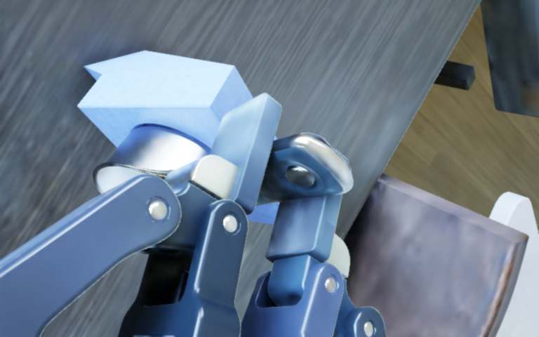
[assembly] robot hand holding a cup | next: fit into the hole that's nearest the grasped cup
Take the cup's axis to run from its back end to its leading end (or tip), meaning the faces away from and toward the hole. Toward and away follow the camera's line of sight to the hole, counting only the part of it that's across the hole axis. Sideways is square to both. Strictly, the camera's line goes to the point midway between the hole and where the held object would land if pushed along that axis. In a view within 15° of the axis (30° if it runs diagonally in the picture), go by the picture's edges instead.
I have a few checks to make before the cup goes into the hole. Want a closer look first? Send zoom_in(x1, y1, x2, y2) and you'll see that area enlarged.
zoom_in(90, 60, 270, 240)
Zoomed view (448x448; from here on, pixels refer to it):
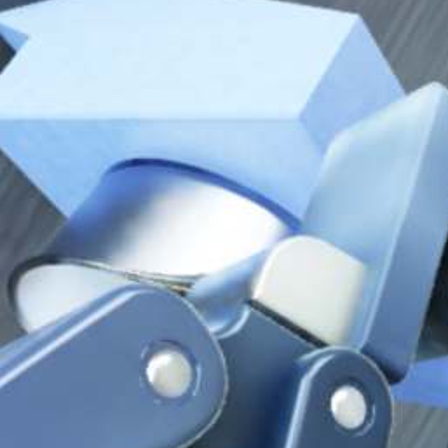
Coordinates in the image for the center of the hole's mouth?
(232, 258)
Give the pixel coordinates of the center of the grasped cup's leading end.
(227, 260)
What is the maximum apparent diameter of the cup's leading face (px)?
290 px
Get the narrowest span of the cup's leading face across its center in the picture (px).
131 px
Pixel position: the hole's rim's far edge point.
(203, 306)
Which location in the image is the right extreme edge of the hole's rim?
(360, 332)
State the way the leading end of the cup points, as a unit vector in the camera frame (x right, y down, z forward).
[0.36, -0.77, 0.52]
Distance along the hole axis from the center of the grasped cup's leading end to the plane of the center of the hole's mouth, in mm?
2.2 mm
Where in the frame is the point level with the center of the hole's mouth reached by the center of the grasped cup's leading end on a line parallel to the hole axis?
(232, 250)
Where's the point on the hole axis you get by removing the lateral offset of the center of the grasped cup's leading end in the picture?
(227, 267)
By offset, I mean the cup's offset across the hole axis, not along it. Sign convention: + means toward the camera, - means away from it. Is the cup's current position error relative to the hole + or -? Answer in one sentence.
The error is +.
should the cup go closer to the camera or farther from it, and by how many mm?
farther from the camera, 3.0 mm
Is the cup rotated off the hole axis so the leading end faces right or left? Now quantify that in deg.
0 degrees
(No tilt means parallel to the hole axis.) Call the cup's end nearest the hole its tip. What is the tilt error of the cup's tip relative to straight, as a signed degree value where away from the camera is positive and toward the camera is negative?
+2°
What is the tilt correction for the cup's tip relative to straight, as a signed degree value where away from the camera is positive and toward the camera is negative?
-2°
